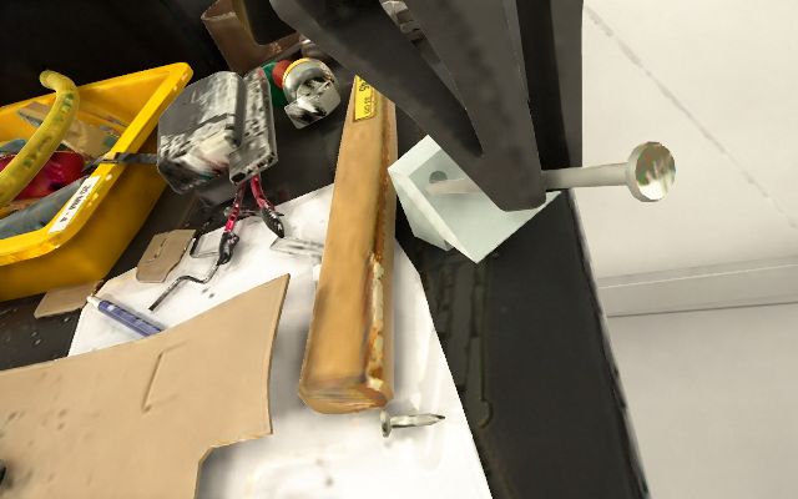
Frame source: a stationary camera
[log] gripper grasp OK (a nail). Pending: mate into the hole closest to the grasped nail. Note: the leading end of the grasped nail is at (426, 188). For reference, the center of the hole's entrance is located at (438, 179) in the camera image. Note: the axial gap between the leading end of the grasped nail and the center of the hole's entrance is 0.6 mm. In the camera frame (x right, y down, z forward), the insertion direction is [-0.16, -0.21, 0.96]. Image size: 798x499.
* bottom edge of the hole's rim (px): (438, 189)
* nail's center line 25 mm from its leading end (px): (464, 185)
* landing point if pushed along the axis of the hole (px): (426, 188)
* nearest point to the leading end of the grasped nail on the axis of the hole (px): (438, 180)
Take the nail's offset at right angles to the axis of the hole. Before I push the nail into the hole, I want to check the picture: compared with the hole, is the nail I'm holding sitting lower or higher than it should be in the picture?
lower
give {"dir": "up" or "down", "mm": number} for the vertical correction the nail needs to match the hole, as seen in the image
{"dir": "up", "mm": 2.7}
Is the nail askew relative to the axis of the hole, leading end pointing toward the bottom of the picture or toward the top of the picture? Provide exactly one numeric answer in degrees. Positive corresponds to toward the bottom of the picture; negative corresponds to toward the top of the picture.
6
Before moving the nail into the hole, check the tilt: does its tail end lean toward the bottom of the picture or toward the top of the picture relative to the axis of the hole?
up
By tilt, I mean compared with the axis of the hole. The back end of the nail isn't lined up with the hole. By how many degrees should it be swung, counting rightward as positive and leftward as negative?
-12°
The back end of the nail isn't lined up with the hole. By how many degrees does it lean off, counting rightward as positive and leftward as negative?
+12°
